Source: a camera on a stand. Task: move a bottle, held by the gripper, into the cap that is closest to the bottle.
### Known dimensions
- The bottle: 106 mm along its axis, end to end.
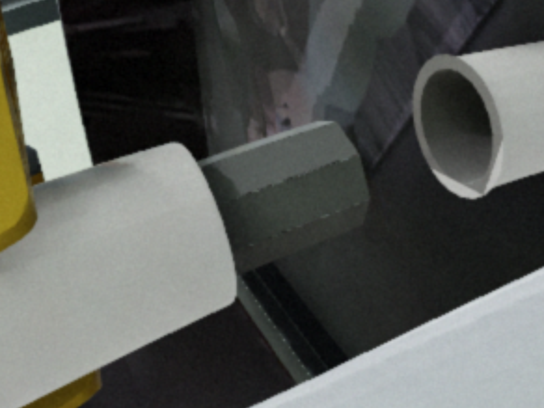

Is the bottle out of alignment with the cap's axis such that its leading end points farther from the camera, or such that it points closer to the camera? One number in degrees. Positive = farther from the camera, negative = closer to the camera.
-1
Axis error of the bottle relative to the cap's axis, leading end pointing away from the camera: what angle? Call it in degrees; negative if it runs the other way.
-1
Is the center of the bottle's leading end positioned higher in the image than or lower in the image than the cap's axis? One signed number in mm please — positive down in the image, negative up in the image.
2
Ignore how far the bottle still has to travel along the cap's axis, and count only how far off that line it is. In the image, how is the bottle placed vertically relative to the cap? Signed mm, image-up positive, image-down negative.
-2 mm
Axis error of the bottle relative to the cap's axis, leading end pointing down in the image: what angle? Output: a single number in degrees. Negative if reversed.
-1
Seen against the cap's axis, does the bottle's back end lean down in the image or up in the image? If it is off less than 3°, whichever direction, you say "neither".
neither
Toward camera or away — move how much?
5 mm toward the camera.
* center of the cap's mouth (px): (455, 126)
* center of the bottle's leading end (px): (339, 172)
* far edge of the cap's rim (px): (424, 135)
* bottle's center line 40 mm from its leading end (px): (83, 268)
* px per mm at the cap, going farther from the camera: 3.6
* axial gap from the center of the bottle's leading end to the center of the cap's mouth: 19 mm
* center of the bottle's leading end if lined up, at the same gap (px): (348, 157)
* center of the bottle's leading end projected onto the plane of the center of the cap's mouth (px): (443, 141)
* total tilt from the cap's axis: 1°
